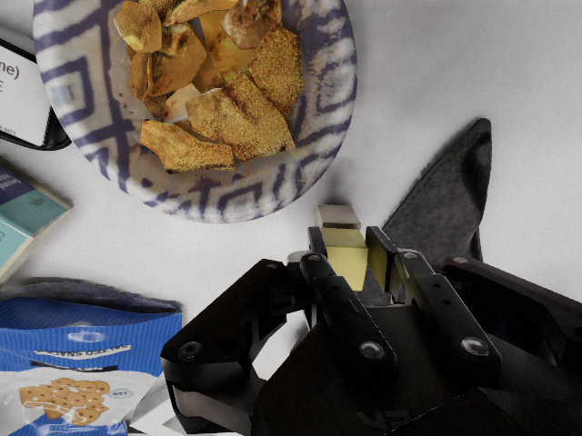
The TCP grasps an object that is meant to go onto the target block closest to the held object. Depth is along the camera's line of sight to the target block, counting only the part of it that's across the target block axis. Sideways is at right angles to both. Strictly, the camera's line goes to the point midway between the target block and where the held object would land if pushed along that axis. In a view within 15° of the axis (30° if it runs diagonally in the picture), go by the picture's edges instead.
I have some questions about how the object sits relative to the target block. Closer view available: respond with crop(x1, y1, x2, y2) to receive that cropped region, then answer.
crop(270, 220, 380, 330)
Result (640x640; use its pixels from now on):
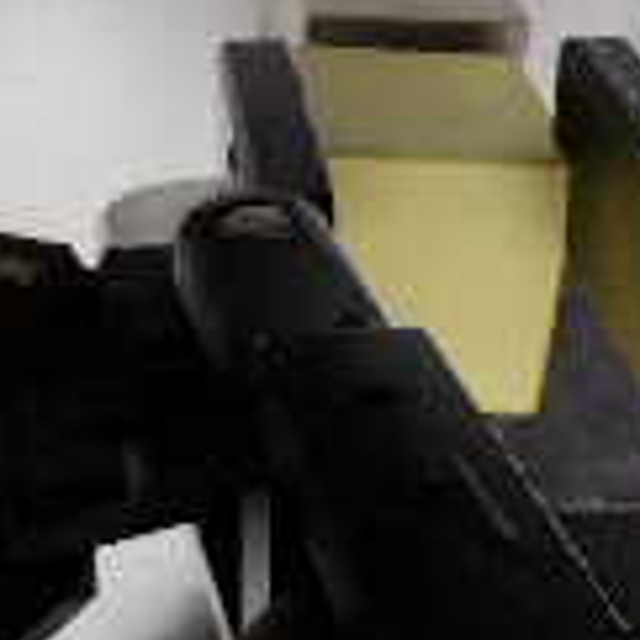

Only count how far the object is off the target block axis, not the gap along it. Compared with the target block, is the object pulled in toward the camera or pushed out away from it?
Pushed out

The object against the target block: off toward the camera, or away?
away

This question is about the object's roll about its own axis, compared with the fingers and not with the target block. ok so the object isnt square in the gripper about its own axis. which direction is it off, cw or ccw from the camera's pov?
cw

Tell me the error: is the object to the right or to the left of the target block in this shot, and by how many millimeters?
To the left, 6.1 millimeters

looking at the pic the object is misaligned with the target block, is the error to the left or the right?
to the left

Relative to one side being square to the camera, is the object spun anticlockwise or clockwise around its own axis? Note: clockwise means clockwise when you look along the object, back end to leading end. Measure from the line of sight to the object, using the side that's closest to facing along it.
Clockwise

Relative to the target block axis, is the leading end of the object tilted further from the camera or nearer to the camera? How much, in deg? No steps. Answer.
Further, 8°

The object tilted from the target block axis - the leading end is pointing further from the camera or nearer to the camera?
Further

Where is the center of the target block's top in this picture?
(406,100)

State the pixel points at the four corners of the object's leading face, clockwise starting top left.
(261,41), (521,55), (485,281), (237,269)

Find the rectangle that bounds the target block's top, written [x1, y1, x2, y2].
[281, 13, 536, 181]

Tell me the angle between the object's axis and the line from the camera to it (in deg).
28°

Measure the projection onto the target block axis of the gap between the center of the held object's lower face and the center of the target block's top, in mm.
5.4 mm

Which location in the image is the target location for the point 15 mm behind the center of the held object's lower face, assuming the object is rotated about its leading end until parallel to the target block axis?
(406,240)

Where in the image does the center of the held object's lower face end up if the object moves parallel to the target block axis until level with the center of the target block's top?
(366,139)
